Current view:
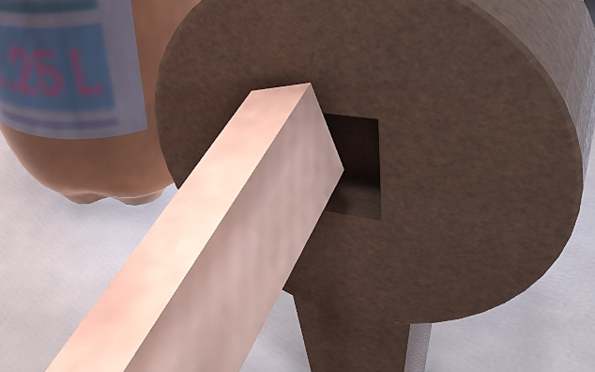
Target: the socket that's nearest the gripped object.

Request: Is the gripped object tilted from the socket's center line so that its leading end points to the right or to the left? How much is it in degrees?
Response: left, 2°
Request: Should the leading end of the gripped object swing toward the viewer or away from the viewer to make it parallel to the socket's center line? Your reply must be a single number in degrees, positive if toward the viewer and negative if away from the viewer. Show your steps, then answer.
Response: If it were straight, the gripped object would be seen about 39° from end-on
It's seen about 42° from end-on
Its rear end leans 42 - 39 = 3° away from the viewer, so its leading end points toward the viewer
Final answer: -3
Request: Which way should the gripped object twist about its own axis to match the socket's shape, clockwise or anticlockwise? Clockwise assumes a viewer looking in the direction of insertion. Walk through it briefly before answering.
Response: Across its leading end, its midline runs from [280, 86] to [314, 171]
Matched to the socket, that would run from [292, 86] to [303, 171]
So it's rolled about 14° anticlockwise
Final answer: clockwise
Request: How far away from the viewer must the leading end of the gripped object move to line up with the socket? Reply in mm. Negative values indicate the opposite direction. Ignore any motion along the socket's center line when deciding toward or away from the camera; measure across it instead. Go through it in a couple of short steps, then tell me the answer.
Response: Leading end at [297, 130], socket at [338, 166]
Gap along the axis ≈ 1.9 mm
Pushed straight in, it lands at [301, 125]
Its miss has a component of 16.1 px toward the viewer
Scale that way ≈ 4.2 px/mm
Offset = 16.1 / 4.2 = 3.8 mm
Final answer: 3.8
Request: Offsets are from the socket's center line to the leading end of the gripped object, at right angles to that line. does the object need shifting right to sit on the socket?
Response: yes
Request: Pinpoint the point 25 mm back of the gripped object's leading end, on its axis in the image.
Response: [243, 218]
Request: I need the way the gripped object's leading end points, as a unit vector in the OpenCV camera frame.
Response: [0.48, -0.60, 0.65]
